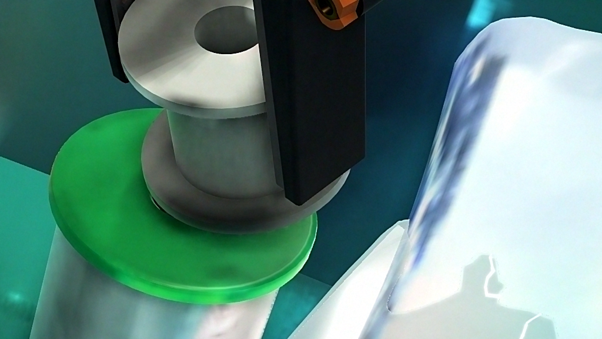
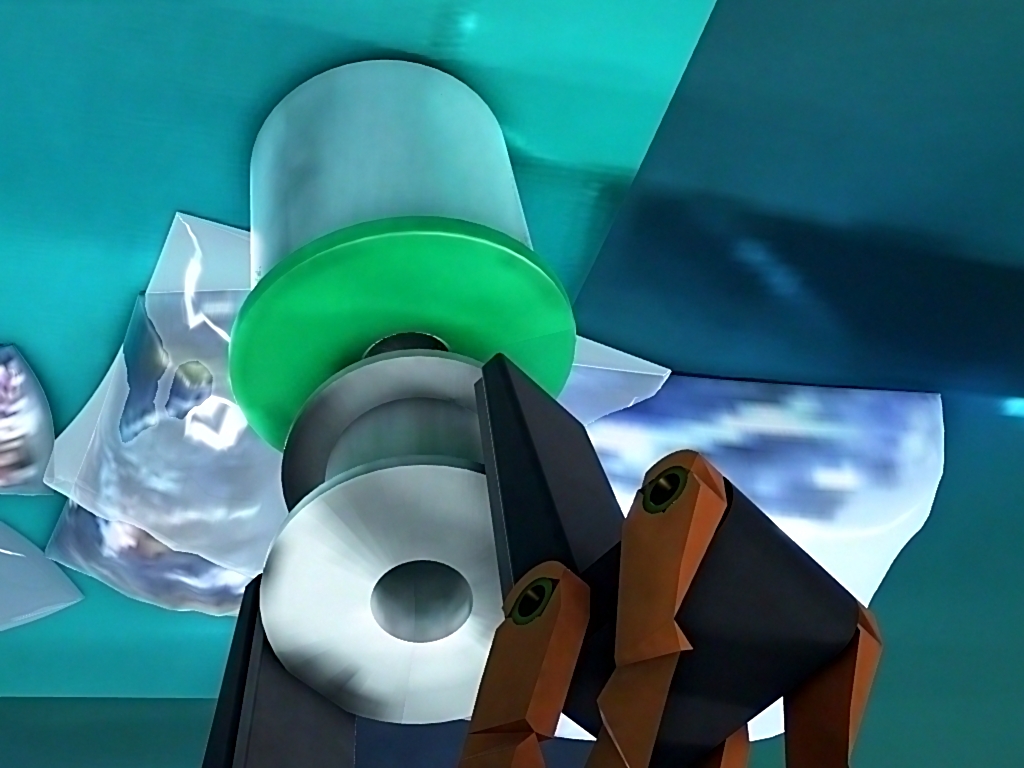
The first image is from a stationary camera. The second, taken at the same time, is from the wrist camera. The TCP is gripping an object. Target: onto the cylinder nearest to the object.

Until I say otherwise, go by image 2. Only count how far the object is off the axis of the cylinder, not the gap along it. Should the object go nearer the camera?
Yes
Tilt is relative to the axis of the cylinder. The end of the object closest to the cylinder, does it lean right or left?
It leans right.
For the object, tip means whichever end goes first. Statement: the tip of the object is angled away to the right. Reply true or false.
true
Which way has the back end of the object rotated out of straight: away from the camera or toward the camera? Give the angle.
Toward the camera, 19°
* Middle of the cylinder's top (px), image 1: (186, 194)
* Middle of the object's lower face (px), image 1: (247, 155)
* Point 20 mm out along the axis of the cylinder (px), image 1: (204, 131)
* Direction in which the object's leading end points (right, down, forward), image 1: [0.08, 0.69, 0.72]
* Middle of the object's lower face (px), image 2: (418, 470)
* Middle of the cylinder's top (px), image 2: (407, 368)
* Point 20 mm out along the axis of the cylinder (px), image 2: (420, 448)
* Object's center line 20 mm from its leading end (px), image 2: (420, 531)
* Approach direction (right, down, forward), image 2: [-0.18, -0.71, 0.68]
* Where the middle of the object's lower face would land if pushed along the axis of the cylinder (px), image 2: (408, 410)
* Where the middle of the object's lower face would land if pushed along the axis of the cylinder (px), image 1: (233, 203)
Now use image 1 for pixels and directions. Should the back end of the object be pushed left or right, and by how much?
Right, 17°
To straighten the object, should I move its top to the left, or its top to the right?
Top to the right
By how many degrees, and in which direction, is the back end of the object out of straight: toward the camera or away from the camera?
9°, toward the camera
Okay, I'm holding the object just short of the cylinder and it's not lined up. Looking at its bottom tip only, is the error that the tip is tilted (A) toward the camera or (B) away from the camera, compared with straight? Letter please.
B
